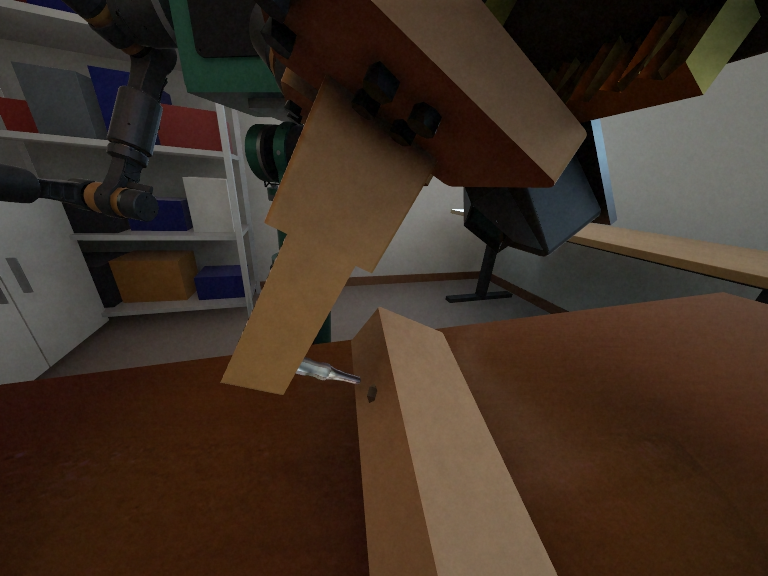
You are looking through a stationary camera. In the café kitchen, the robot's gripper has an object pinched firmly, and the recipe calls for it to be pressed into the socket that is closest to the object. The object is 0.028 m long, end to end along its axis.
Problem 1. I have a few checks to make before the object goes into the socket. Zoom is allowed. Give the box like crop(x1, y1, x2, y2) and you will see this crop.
crop(310, 330, 430, 450)
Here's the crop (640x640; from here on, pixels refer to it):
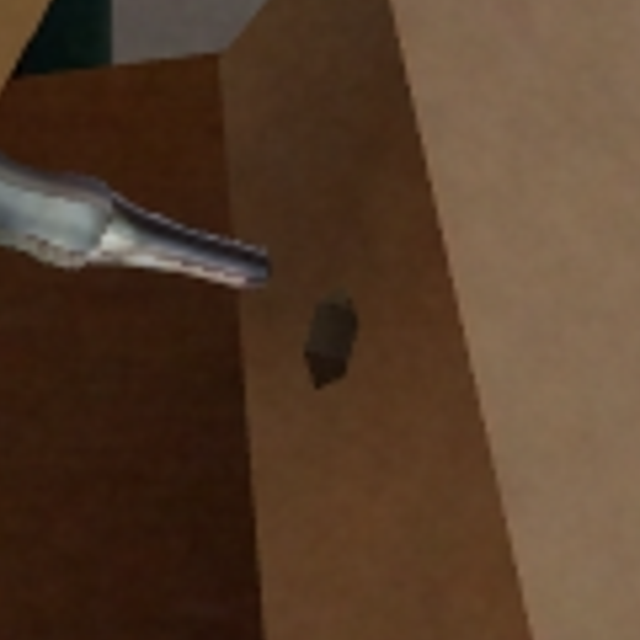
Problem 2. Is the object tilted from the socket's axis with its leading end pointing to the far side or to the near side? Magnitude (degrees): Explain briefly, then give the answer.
If it were straight, the object would be seen about 62° from end-on
It's seen about 65° from end-on
Its rear end leans 65 - 62 = 3° to the far side, so its leading end points to the near side
Final answer: 3° to the near side
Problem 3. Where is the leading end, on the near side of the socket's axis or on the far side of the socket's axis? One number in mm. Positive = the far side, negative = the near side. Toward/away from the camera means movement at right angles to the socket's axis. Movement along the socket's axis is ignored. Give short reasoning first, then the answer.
Leading end at [264, 271], socket at [330, 337]
Gap along the axis ≈ 6.0 mm
Pushed straight in, it lands at [354, 293]
Its miss has a component of 13.9 px to the near side
Scale that way ≈ 9.31 px/mm
Offset = 13.9 / 9.31 = 1.5 mm
Final answer: -1.5
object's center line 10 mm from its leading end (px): [94, 226]
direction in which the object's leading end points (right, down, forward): [0.84, 0.38, 0.39]
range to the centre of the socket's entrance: 8.3 cm
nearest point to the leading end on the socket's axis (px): [240, 317]
